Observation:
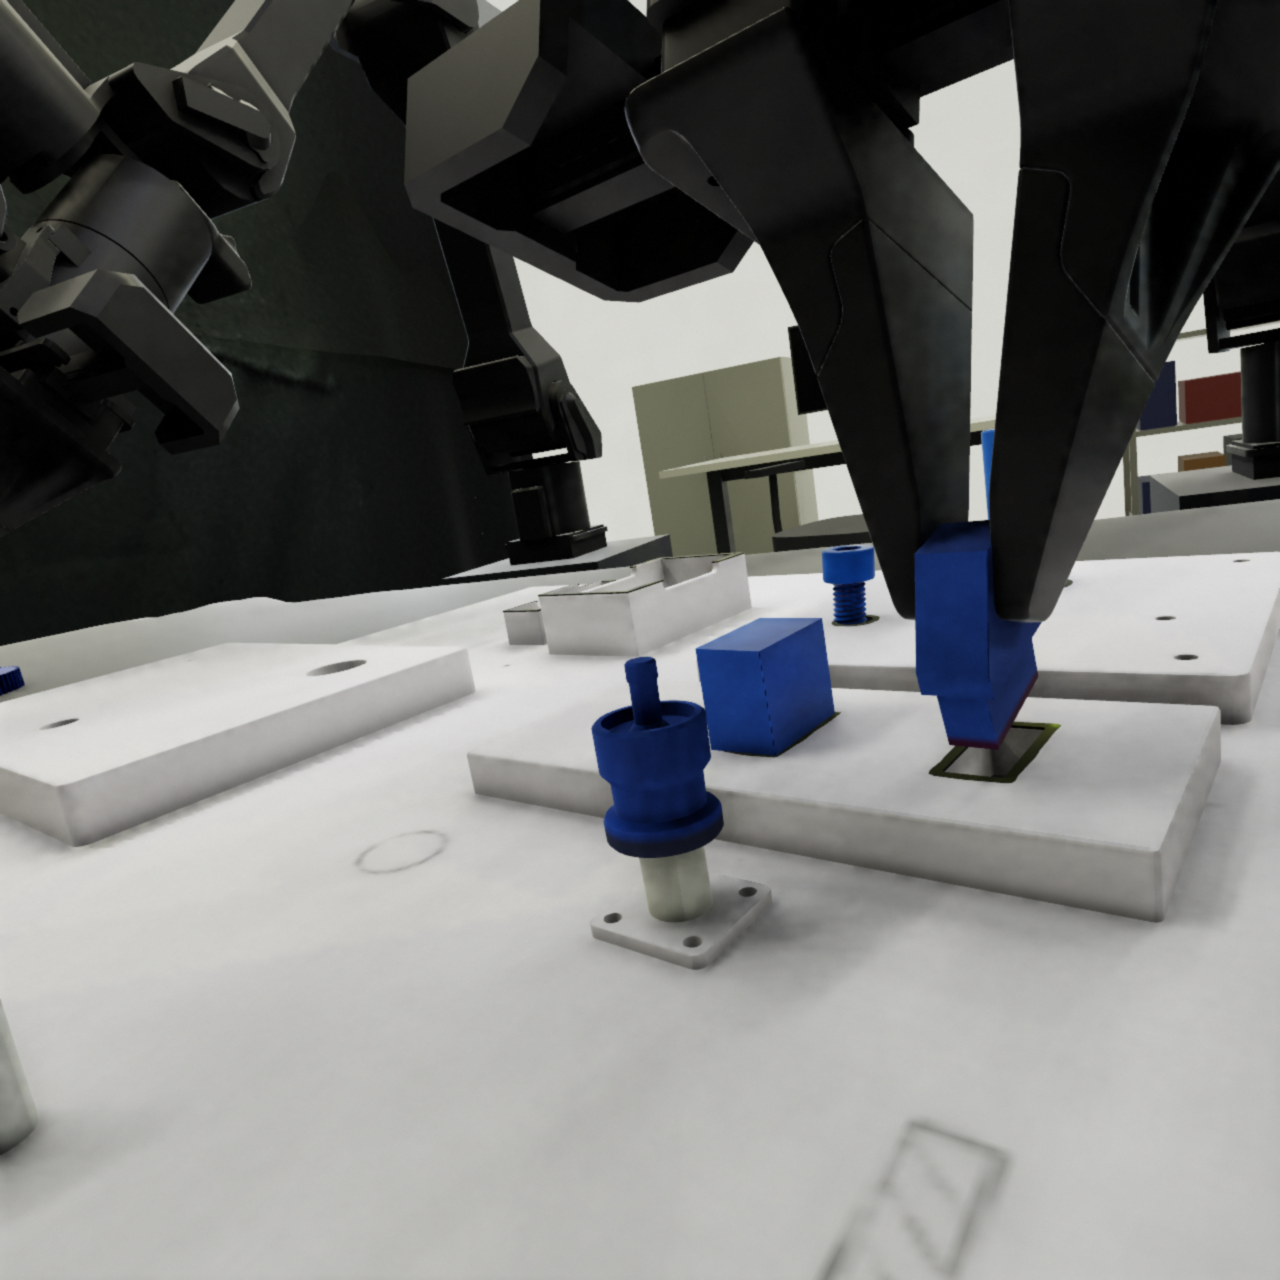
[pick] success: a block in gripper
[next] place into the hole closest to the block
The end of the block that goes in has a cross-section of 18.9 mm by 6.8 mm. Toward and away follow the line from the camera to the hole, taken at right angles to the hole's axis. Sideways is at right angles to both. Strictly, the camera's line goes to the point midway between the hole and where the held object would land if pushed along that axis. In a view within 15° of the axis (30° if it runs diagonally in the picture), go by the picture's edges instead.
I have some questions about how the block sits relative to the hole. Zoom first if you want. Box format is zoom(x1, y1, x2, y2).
zoom(790, 480, 1210, 900)
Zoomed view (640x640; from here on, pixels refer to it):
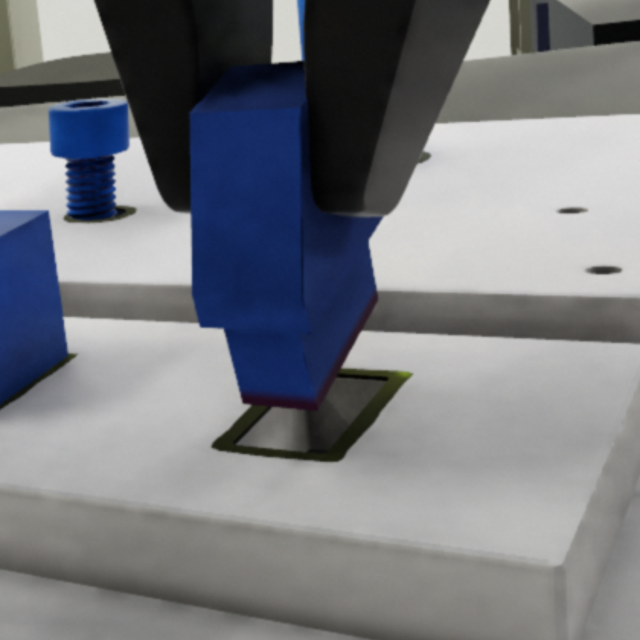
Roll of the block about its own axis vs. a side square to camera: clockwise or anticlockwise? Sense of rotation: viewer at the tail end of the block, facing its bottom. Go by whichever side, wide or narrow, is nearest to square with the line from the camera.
clockwise
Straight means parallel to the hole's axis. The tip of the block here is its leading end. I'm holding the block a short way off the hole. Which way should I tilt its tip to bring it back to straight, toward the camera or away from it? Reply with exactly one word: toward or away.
toward
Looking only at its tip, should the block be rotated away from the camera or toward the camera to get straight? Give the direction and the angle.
Toward the camera, 14°
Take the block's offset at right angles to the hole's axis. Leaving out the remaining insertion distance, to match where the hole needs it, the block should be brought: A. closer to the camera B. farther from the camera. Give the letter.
B
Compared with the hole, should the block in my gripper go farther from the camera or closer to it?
It should go farther from the camera.
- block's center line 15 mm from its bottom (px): [283, 205]
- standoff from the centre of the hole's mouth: 7.4 mm
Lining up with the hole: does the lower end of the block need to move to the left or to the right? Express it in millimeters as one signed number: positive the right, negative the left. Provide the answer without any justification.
-0.3
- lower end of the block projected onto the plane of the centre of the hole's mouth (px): [318, 426]
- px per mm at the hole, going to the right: 11.3
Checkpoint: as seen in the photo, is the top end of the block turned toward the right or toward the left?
left
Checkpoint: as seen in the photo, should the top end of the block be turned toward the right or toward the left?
right
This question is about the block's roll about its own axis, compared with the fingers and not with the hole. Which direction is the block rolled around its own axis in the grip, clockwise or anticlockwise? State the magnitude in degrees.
1 degree clockwise
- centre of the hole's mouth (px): [313, 409]
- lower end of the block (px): [311, 350]
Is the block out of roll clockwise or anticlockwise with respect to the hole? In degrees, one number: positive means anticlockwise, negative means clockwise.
-1
